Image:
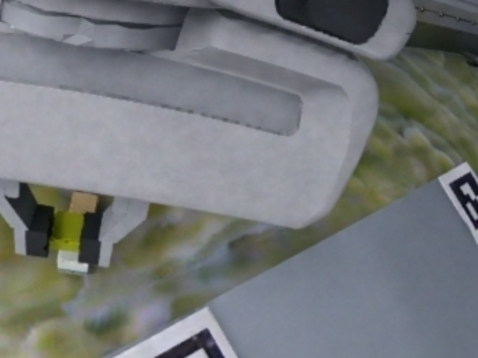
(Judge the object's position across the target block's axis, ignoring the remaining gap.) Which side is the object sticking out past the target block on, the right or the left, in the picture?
left

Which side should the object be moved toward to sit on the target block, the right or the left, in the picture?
right

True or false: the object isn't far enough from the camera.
True

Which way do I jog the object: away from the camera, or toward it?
away
